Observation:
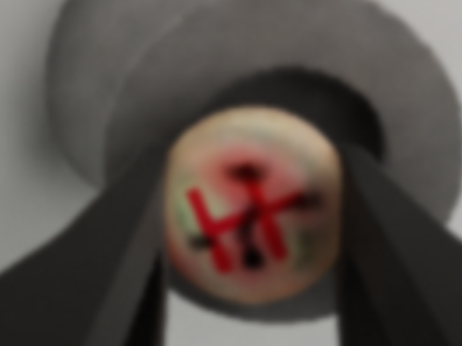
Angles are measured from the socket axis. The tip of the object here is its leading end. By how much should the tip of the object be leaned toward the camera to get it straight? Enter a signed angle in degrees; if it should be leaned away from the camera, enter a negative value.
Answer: 6°

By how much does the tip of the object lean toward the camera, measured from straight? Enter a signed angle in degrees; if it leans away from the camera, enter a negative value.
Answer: -6°

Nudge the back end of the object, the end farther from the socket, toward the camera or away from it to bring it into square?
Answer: Away from it

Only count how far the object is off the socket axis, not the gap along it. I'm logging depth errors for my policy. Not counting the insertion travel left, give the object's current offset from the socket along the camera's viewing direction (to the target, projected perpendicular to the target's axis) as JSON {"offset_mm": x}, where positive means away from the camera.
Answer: {"offset_mm": 2}

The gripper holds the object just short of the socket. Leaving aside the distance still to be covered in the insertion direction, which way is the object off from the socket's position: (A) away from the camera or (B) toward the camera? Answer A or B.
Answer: A

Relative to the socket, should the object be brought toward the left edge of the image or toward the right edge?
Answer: It should be brought toward the right edge.

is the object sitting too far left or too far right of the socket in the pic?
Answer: too far left
